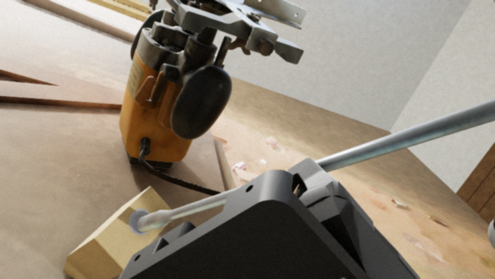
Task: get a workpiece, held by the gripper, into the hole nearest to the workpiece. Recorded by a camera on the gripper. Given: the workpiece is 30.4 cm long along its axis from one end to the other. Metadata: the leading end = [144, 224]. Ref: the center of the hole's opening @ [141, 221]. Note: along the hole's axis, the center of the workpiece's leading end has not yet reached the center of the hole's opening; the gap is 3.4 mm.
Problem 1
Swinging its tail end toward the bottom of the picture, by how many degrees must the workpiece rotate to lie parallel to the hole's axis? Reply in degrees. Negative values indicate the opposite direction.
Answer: -6
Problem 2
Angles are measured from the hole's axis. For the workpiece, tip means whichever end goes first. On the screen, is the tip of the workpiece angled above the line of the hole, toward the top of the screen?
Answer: Yes
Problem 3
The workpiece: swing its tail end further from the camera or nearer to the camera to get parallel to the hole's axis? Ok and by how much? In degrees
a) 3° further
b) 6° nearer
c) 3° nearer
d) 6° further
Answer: d
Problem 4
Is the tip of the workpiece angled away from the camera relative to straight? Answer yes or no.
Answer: yes
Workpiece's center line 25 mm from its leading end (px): [158, 219]
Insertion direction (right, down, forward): [-0.66, 0.44, 0.61]
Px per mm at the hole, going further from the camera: 1.0
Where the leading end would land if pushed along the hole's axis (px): [142, 225]
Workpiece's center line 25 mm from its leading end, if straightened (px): [159, 215]
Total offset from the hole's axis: 3.5 mm
